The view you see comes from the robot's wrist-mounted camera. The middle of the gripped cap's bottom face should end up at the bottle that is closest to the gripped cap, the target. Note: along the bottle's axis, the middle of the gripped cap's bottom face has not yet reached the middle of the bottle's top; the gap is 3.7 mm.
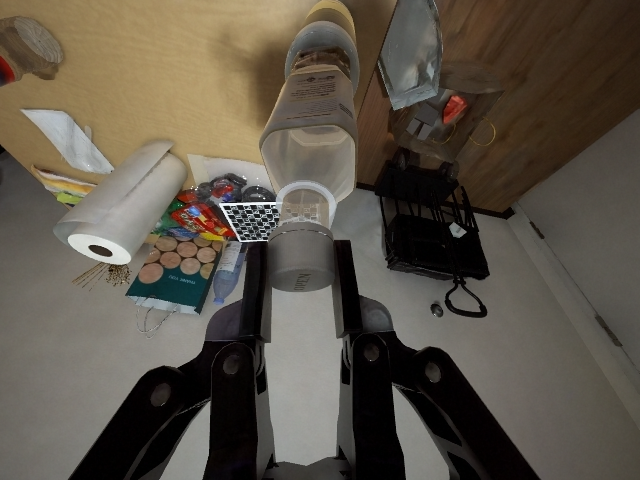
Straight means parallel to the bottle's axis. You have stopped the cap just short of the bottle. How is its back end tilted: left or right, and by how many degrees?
Right, 7°
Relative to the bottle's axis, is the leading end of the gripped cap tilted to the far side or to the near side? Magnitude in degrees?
near side, 5°
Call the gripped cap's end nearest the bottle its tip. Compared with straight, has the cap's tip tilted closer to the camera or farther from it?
Closer to the camera.
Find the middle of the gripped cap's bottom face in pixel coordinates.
(301, 240)
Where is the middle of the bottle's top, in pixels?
(302, 234)
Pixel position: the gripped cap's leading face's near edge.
(304, 221)
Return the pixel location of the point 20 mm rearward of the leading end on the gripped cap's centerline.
(301, 280)
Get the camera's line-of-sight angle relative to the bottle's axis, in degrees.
52°
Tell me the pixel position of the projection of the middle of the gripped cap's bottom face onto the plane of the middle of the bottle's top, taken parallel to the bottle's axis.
(302, 234)
